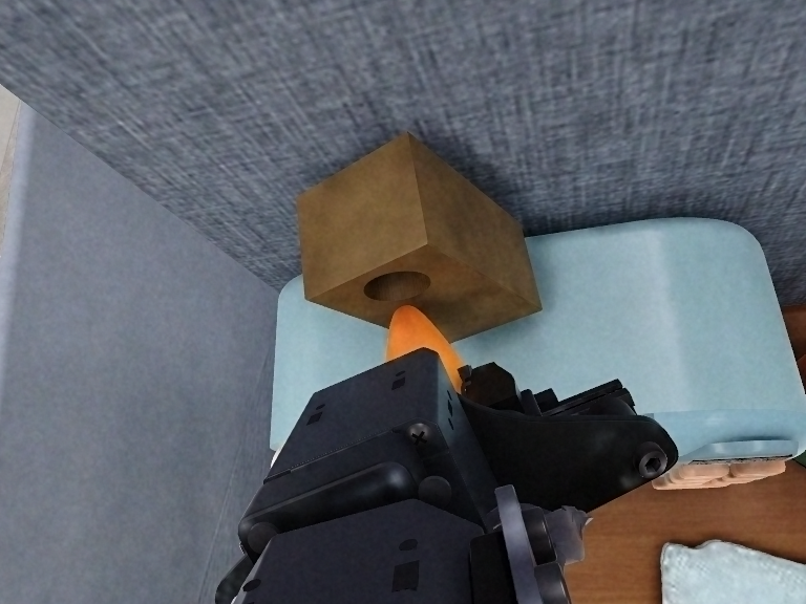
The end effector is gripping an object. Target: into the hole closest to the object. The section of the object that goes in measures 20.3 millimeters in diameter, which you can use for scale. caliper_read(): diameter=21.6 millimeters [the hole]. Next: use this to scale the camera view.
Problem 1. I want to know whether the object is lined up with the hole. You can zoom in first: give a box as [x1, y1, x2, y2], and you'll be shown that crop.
[320, 250, 450, 380]
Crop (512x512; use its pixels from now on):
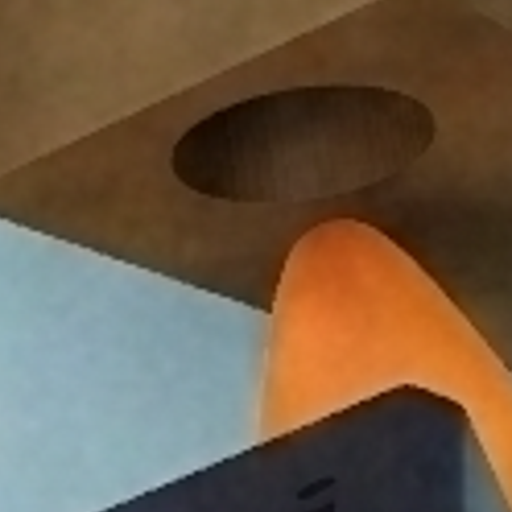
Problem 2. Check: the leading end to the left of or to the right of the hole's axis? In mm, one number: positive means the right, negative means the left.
+0.9
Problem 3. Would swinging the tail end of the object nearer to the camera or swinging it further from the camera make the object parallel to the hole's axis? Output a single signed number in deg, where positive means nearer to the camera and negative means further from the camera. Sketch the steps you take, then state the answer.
If it were straight, the object would be seen about 67° from end-on
It's seen about 67° from end-on
Its tail end leans 67 - 67 = 0°
Final answer: 0
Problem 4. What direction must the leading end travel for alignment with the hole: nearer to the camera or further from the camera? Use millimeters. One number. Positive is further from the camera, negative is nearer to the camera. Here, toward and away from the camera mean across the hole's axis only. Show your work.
Leading end at (327, 225), hole at (304, 146)
Gap along the axis ≈ 3.6 mm
Pushed straight in, it lands at (321, 186)
Its miss has a component of 41.4 px further from the camera
Scale that way ≈ 4.96 px/mm
Offset = 41.4 / 4.96 = 8.3 mm
Final answer: -8.3
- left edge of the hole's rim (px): (171, 167)
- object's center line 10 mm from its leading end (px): (359, 333)
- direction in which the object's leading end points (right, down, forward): [-0.26, -0.88, 0.40]
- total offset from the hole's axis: 8.4 mm
